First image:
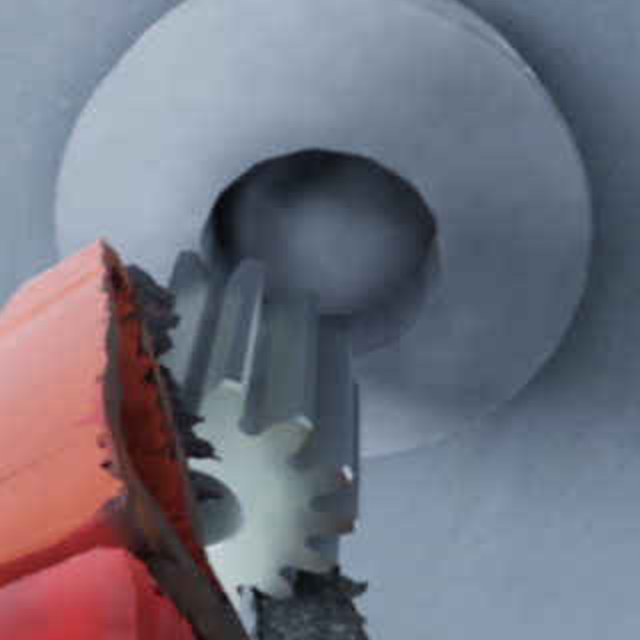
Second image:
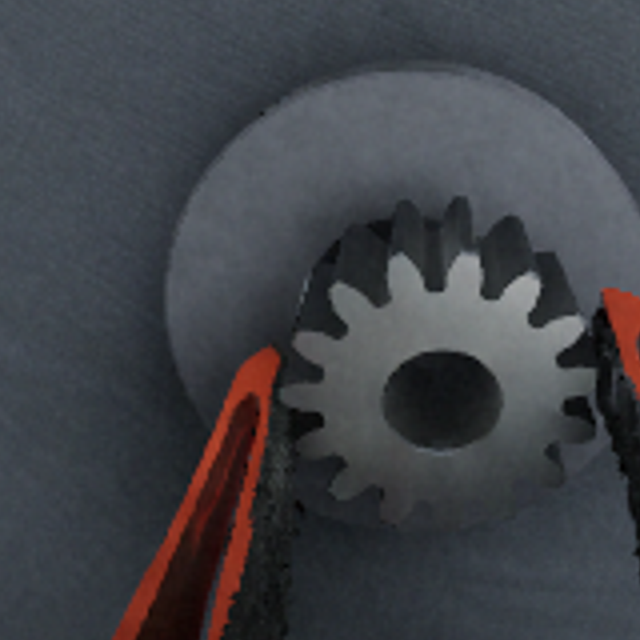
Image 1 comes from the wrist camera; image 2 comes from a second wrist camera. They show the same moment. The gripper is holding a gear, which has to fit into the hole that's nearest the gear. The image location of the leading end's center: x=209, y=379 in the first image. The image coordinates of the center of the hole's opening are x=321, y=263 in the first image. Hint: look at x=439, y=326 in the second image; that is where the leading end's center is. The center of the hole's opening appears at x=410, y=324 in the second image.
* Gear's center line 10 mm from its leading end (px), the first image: x=198, y=425
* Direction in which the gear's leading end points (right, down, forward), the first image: [0.23, -0.58, 0.78]
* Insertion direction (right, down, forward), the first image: [0.24, -0.60, 0.76]
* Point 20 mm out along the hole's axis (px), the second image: x=406, y=368
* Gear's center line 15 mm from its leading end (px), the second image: x=440, y=369
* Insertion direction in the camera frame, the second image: [0.00, -0.17, 0.99]
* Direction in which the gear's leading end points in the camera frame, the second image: [-0.02, -0.19, 0.98]
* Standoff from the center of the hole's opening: 33.7 mm
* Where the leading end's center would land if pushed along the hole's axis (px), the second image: x=439, y=258
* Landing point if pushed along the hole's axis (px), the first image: x=239, y=257

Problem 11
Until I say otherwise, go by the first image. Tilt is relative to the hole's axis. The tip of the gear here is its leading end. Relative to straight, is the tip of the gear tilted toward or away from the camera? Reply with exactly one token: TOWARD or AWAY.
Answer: AWAY

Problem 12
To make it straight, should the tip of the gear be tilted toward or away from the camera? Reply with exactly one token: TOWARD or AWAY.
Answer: TOWARD

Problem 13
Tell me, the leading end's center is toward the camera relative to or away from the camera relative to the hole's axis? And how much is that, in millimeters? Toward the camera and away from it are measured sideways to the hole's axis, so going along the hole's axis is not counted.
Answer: 1.2 mm away

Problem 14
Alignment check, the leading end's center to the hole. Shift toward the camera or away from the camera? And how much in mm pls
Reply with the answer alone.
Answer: 1.2 mm toward

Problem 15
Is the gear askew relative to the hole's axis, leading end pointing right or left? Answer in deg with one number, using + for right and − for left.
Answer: -1

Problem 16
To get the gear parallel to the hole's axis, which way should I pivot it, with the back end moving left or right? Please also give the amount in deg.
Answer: 1° left

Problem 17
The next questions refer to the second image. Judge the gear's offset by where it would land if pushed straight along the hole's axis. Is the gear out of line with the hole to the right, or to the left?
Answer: right

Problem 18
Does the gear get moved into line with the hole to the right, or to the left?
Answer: left

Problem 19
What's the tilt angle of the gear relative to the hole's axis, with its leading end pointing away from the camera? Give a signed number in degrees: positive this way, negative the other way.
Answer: -1
